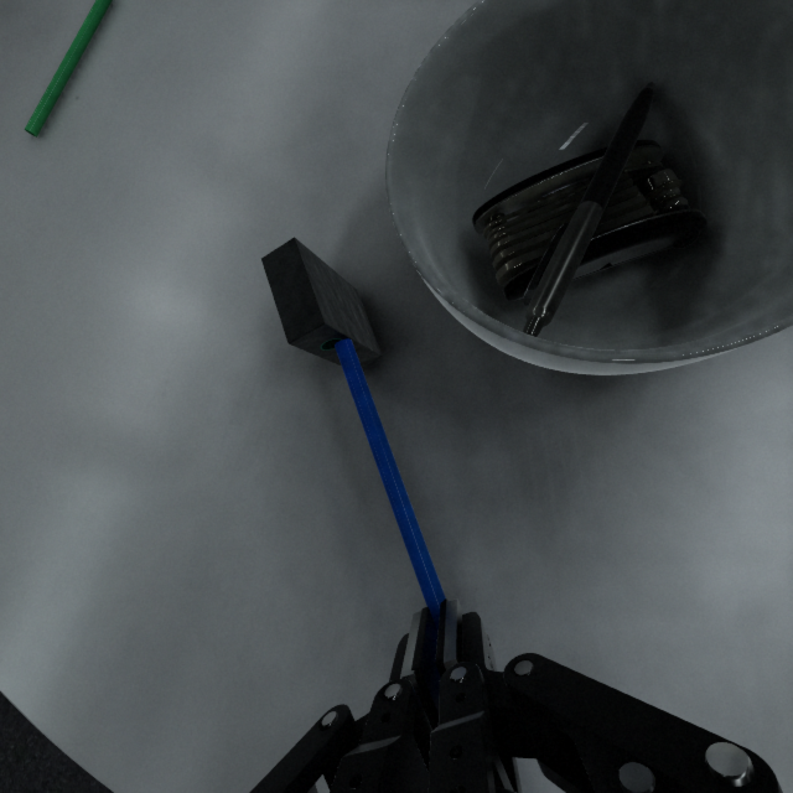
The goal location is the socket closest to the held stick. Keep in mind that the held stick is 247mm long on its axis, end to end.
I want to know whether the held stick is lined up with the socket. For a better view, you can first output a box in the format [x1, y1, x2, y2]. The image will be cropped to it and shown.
[280, 300, 410, 430]
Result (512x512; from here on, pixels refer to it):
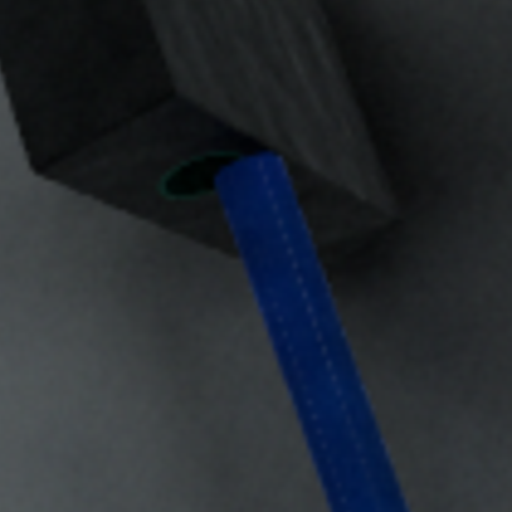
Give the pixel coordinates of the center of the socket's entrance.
(203, 175)
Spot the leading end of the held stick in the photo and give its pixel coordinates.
(248, 170)
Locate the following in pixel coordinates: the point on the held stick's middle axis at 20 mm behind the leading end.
(307, 332)
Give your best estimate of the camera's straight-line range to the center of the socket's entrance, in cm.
18.6 cm
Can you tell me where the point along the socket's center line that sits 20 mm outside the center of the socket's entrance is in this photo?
(259, 335)
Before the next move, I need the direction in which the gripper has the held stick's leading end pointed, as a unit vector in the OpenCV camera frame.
[-0.35, -0.92, 0.19]
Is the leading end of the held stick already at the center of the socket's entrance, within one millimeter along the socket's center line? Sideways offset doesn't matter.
yes
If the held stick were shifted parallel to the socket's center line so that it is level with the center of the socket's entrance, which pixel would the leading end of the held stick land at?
(245, 163)
